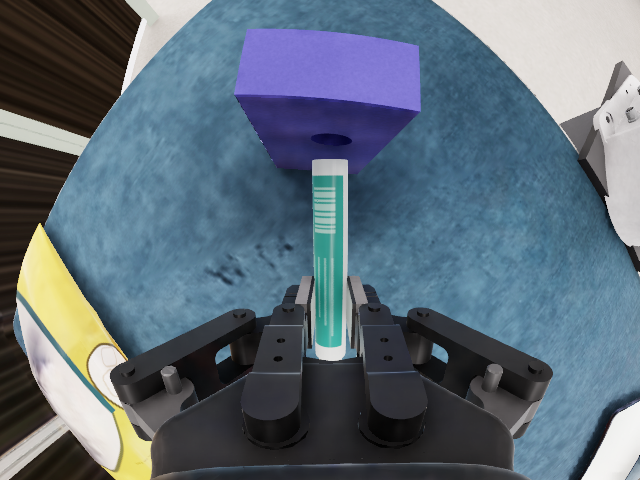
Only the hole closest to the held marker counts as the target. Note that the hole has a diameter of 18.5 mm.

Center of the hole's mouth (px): (331, 139)
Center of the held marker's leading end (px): (330, 159)
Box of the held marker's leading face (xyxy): [312, 158, 347, 161]
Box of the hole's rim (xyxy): [310, 133, 352, 145]
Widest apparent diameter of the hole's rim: 42 px
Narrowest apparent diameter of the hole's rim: 12 px
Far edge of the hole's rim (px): (330, 145)
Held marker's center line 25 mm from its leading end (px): (330, 211)
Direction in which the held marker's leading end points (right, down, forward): [-0.01, -0.98, -0.21]
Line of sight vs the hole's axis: 74 degrees
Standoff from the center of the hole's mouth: 7 mm
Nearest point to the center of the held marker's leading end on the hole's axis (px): (330, 154)
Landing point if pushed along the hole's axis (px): (331, 146)

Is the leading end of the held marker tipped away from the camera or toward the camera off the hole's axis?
Toward

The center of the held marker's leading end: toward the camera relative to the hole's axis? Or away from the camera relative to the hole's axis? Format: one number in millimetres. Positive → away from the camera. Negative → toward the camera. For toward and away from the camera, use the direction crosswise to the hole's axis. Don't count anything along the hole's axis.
+12

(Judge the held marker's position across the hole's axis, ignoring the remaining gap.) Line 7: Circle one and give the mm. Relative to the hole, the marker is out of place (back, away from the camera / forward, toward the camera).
Back, away from the camera, 12 mm

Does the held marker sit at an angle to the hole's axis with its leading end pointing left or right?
Left

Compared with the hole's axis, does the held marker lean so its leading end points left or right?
Left
